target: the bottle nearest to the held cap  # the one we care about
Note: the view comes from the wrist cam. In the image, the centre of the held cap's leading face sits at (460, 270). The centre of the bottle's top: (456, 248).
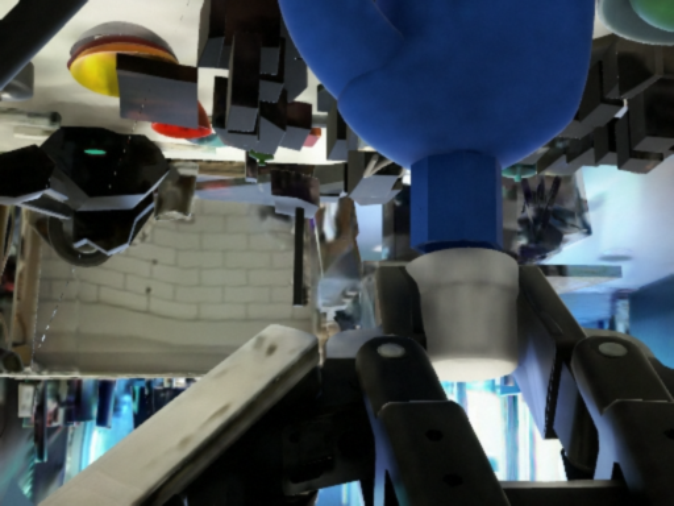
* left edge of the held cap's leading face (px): (403, 273)
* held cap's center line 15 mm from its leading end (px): (464, 334)
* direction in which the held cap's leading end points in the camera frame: [0.01, -0.91, 0.40]
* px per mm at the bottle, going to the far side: 0.9
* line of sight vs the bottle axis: 79 deg
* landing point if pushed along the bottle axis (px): (459, 252)
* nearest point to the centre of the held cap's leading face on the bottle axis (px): (456, 266)

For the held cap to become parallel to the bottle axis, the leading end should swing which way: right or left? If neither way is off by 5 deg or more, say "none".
none

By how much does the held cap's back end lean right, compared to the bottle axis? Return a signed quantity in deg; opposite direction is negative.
3

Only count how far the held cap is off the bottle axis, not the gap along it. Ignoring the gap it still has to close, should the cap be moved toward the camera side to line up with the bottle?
Yes

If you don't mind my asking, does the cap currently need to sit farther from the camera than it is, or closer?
closer

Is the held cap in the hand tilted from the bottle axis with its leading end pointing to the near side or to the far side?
far side

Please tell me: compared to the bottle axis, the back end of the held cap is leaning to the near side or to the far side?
near side
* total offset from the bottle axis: 5 mm
